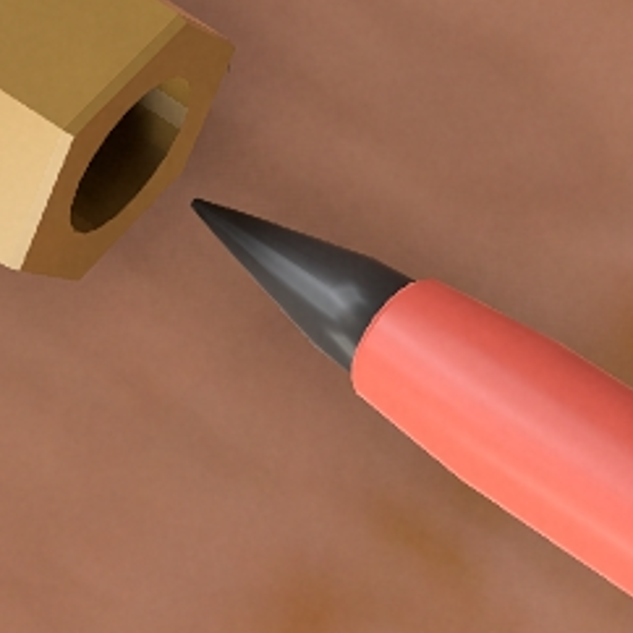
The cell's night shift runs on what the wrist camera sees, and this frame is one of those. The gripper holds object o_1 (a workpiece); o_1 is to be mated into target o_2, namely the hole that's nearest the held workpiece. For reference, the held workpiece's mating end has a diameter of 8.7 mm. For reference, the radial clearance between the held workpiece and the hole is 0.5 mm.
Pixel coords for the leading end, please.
(194, 202)
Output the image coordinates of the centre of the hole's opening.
(131, 155)
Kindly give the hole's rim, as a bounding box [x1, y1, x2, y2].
[70, 77, 190, 233]
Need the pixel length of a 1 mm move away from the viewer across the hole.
6.2
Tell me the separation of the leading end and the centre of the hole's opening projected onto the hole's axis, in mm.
2.7
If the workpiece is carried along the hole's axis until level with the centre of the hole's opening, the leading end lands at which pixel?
(152, 175)
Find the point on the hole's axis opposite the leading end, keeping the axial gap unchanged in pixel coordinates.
(174, 183)
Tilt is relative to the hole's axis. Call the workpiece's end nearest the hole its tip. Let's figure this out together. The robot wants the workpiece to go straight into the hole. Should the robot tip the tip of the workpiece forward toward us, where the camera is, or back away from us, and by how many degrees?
Forward toward us, 10 degrees.
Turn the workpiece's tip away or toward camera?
toward
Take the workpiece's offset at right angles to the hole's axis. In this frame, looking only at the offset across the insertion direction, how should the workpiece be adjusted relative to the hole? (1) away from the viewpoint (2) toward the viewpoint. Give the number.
2
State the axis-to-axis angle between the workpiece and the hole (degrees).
10
